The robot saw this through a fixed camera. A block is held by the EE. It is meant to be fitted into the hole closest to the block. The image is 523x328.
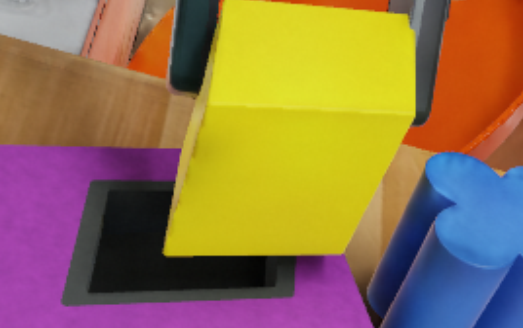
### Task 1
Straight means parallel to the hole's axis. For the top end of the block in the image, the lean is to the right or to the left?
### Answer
right
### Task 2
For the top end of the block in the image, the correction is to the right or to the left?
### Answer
left
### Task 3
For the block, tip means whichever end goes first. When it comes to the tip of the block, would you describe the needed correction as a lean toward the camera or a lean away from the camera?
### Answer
Toward
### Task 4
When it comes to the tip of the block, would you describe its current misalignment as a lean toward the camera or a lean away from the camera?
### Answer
Away
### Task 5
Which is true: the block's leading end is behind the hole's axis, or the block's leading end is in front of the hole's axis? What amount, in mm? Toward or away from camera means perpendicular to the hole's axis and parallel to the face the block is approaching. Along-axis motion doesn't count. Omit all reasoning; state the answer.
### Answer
Behind, 7.0 mm
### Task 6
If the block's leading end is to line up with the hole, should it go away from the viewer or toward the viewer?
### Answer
Toward
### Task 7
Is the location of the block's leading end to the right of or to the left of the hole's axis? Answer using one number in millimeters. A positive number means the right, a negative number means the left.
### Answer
12.2
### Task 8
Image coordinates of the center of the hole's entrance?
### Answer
(191,238)
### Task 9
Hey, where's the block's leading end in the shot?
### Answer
(261,205)
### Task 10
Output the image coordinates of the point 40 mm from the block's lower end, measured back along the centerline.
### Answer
(320,55)
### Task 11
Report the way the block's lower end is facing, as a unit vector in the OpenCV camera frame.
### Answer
[-0.29, 0.52, 0.80]
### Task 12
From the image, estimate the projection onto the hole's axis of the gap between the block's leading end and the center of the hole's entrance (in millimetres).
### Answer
8.4 mm
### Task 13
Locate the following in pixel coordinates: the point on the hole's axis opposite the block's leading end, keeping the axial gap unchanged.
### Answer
(198,209)
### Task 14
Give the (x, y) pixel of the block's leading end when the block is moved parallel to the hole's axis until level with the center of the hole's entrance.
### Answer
(252,233)
